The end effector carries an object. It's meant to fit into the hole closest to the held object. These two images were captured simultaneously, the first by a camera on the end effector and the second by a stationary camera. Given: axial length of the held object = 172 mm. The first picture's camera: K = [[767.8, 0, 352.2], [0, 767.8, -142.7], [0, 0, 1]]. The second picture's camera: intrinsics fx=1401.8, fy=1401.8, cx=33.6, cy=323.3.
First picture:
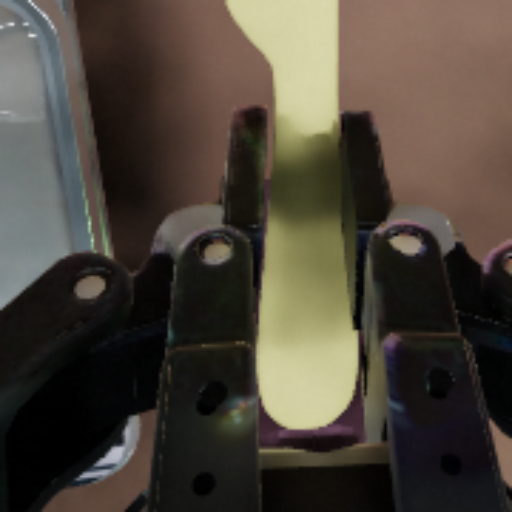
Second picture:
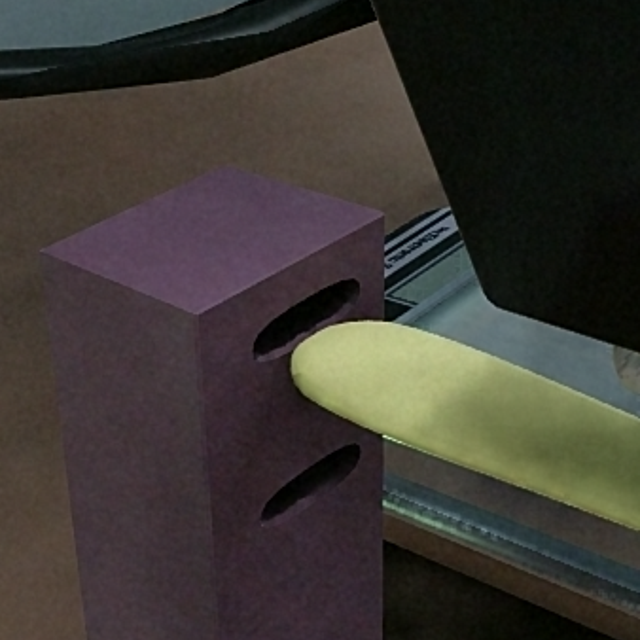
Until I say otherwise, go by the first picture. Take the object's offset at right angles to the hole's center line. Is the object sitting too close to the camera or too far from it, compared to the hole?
Too far

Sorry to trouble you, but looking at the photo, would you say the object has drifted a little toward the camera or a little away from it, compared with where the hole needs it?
away
